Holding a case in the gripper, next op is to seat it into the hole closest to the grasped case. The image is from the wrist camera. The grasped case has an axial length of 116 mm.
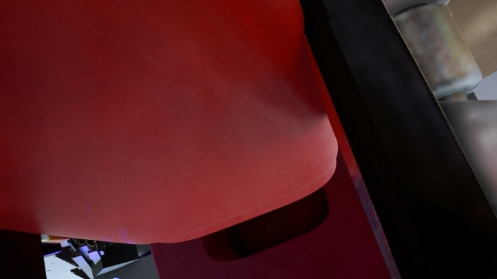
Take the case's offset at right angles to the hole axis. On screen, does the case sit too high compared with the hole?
Yes
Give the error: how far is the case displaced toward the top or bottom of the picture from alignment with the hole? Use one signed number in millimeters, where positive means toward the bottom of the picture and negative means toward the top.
-4.9 mm
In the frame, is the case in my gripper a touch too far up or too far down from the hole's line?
up
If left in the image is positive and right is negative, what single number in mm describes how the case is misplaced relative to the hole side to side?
-13.6 mm
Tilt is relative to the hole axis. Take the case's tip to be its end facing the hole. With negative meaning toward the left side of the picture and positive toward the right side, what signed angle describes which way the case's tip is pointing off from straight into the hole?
-7°
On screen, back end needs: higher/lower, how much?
Lower, 2°
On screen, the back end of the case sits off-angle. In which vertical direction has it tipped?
Up
